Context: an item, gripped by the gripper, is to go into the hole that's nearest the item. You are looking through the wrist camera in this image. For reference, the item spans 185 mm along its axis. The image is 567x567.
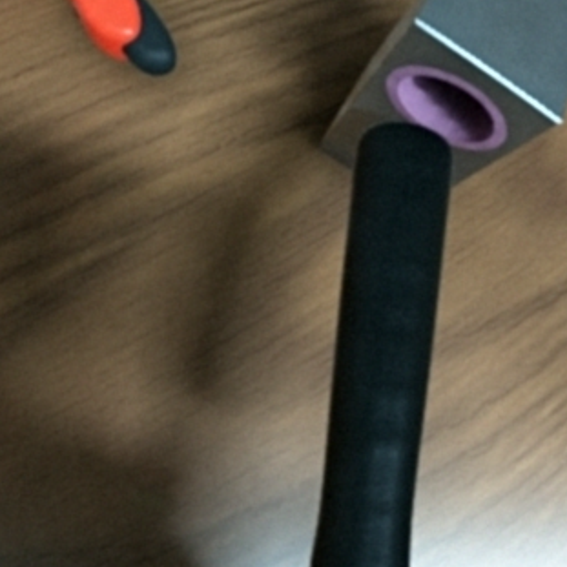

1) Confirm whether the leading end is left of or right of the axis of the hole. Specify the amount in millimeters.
left, 5 mm

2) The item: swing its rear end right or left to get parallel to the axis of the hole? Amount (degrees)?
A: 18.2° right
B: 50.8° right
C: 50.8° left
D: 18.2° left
D

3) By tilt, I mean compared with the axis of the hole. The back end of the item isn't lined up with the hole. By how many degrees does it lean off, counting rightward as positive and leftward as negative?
+18.2°

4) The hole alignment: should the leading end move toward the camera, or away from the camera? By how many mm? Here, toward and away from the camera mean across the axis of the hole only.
toward, 3 mm

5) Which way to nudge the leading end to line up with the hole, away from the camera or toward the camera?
toward

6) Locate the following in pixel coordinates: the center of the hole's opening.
(445, 110)

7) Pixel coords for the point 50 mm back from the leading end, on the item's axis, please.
(378, 395)

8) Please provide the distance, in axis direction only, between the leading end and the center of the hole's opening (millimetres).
8 mm

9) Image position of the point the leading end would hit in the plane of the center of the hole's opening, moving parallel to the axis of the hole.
(422, 106)

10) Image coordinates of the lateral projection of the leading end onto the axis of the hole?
(430, 140)

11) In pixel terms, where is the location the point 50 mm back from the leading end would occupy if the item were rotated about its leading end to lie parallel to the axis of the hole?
(286, 368)
